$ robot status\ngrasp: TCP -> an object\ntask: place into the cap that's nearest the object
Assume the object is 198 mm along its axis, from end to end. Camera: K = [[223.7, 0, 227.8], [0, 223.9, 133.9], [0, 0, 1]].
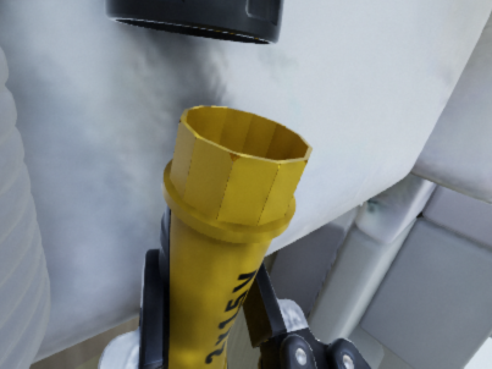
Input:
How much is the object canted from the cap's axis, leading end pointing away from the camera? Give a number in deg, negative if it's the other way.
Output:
-1
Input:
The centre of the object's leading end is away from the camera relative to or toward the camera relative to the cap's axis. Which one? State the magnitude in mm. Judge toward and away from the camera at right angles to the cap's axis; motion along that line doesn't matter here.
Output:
Can't tell exactly from this view: somewhere between 9.0 mm toward and 3.0 mm away. I'd look again from closer, or from another side.
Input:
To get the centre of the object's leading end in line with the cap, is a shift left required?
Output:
Yes
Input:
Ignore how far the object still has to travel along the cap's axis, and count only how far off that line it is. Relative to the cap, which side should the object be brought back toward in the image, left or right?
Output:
Left
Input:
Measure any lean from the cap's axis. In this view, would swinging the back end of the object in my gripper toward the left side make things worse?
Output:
Yes
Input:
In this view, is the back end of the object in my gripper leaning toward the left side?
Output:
Yes
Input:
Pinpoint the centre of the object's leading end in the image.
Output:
(246, 128)
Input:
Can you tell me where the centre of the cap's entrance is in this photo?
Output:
(197, 33)
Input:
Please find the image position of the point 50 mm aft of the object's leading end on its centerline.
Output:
(214, 235)
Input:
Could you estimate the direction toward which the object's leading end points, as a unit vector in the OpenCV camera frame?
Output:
[0.24, -0.90, -0.36]
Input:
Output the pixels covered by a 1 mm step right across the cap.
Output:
3.1
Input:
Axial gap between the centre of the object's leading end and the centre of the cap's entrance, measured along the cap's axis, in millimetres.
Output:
27.7 mm
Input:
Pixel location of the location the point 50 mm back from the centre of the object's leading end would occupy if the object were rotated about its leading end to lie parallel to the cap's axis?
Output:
(227, 239)
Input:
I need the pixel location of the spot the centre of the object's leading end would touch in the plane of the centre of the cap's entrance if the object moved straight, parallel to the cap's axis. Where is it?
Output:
(261, 41)
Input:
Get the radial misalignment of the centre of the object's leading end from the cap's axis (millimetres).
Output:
21.1 mm
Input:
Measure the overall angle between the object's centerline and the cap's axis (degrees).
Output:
6 deg
